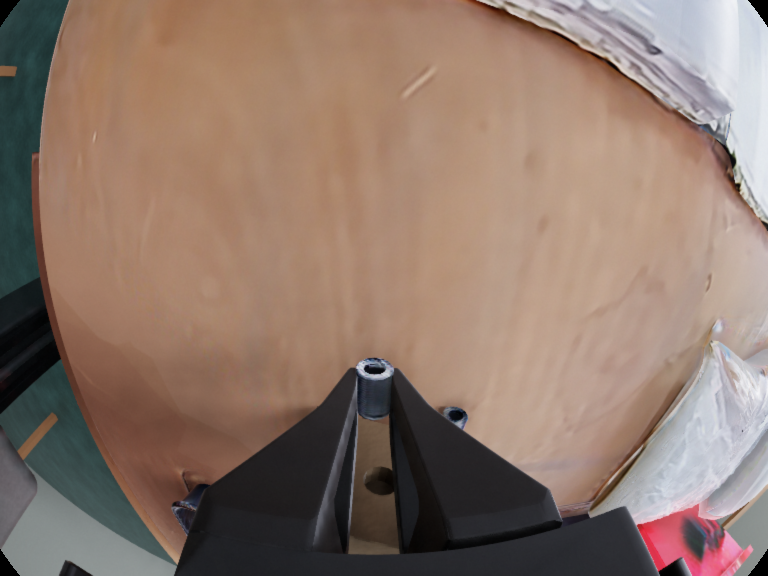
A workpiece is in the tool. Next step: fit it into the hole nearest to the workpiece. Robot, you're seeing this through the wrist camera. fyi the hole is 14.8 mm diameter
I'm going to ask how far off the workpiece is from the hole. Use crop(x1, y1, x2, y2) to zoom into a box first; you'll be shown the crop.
crop(260, 320, 460, 520)
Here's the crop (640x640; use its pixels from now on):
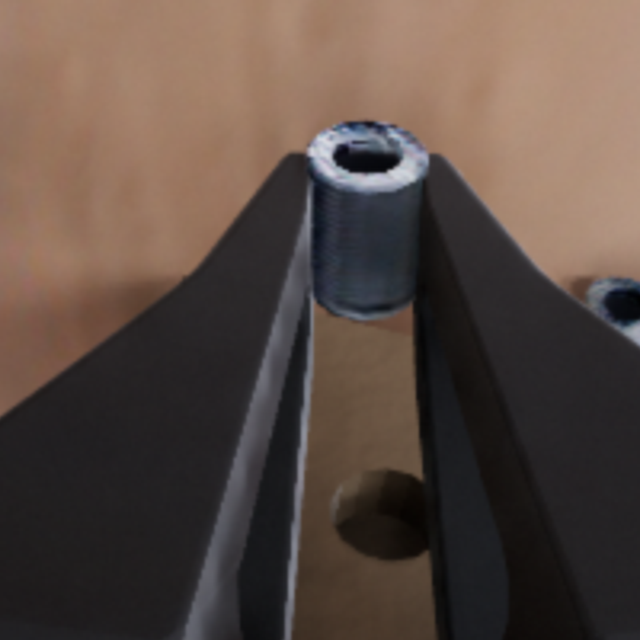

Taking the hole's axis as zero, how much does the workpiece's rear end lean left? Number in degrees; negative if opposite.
6

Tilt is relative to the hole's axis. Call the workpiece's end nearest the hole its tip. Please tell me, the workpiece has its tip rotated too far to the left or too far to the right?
Too far to the right.

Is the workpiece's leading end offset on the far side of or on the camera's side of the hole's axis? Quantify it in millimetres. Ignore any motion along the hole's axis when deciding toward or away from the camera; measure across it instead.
Far side, 8.2 mm

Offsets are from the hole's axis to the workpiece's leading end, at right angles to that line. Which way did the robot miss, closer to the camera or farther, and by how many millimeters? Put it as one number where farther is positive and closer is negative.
+8.2 mm

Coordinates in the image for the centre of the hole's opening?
[388, 513]

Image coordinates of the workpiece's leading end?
[363, 284]

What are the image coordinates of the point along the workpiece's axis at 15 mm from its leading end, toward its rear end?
[366, 179]

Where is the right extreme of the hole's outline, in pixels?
[445, 524]

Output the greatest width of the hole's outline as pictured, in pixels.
118 px

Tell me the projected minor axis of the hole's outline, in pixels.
90 px

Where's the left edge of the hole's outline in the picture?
[330, 501]

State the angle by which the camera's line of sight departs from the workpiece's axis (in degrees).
47 deg

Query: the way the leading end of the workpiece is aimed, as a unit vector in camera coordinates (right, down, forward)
[-0.03, 0.93, 0.36]

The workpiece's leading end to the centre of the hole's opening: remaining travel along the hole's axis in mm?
32.1 mm

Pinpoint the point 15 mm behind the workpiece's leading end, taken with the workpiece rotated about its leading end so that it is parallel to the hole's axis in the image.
[382, 181]

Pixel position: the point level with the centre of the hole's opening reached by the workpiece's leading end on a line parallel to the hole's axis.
[333, 451]
